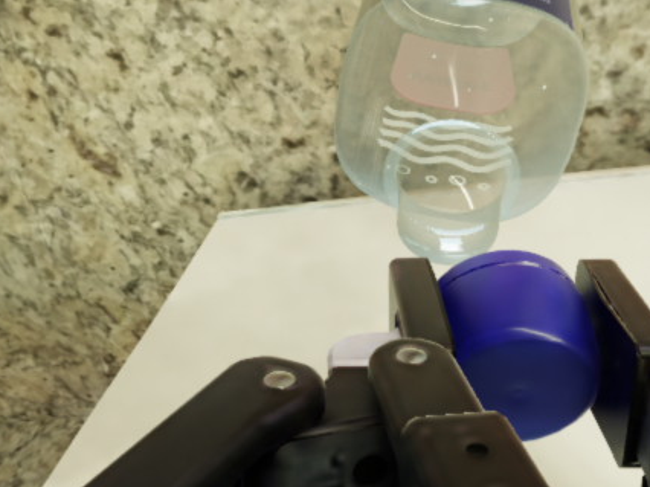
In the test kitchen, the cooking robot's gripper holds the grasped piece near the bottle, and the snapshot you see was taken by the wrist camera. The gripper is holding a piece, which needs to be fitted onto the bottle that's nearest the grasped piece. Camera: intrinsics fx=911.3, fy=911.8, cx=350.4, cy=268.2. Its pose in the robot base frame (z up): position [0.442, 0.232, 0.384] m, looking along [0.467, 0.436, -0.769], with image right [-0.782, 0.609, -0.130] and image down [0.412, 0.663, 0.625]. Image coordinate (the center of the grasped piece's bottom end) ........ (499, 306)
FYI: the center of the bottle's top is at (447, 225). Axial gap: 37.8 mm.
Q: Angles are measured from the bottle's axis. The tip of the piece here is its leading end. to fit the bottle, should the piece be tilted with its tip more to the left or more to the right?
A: right

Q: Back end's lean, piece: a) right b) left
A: a

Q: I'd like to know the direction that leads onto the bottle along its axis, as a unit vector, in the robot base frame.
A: [0.00, 0.00, -1.00]

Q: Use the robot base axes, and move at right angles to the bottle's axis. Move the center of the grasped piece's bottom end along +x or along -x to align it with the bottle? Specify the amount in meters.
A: +x, 0.015 m

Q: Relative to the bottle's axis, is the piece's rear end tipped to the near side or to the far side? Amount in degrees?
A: far side, 1°

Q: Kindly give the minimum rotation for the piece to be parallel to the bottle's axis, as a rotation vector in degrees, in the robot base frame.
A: [6, 6, 0]

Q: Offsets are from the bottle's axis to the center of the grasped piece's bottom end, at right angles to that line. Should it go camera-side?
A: No.

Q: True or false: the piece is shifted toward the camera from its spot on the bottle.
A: True

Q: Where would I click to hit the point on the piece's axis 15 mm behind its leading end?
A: (511, 364)

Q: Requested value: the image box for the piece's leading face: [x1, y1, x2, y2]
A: [423, 246, 576, 361]

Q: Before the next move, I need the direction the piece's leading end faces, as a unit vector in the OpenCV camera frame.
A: [-0.02, -0.64, 0.77]

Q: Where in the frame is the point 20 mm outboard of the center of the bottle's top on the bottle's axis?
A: (442, 282)

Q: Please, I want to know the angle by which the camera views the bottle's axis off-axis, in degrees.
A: 36°

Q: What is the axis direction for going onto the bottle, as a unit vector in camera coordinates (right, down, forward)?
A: [0.13, -0.63, 0.77]

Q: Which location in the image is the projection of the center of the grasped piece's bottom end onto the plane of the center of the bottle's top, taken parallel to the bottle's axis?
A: (500, 192)
